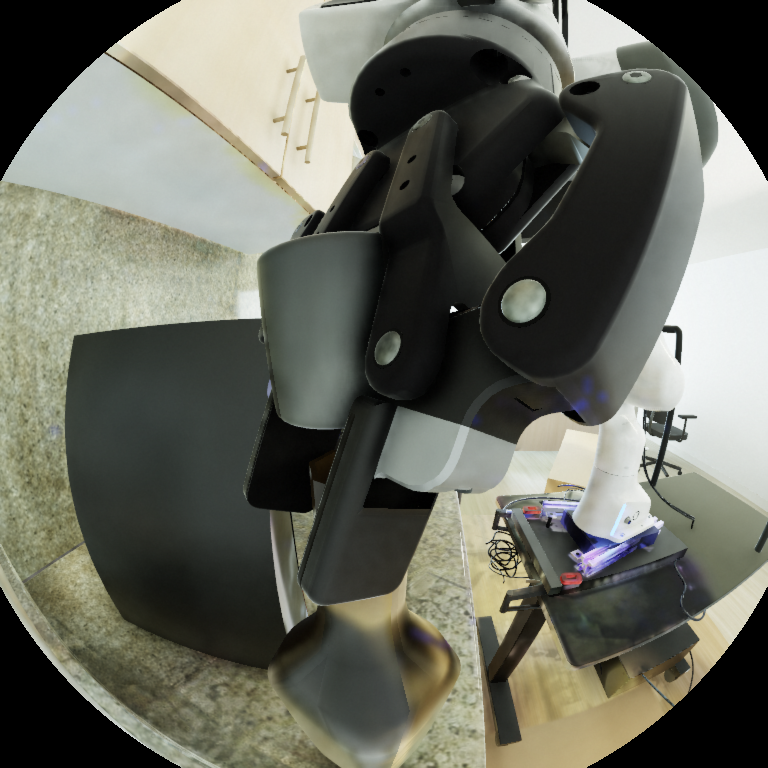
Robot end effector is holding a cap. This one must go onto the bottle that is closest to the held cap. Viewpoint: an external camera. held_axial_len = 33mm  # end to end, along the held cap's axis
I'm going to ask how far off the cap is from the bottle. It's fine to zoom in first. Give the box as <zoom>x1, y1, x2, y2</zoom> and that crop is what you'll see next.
<zoom>150, 180, 580, 610</zoom>
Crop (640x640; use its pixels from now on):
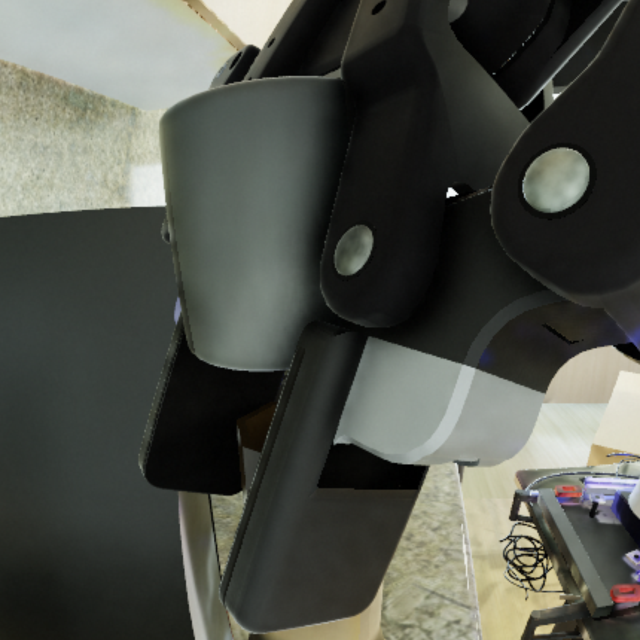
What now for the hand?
Swing the cap's top 6.9 degrees right and 3.7 degrees to the far side, pivoting on its lower end. Shift the cap 2.5 mm right and 3.6 mm to the far side. Then push it straight on.
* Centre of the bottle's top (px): (311, 426)
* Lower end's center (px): (294, 334)
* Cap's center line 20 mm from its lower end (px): (278, 195)
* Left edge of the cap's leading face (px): (192, 345)
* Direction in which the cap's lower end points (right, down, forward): [0.09, 0.97, 0.24]
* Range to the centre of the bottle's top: 7.4 cm
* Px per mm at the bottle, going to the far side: 2.6
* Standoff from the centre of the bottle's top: 16.4 mm
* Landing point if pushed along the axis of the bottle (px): (295, 436)
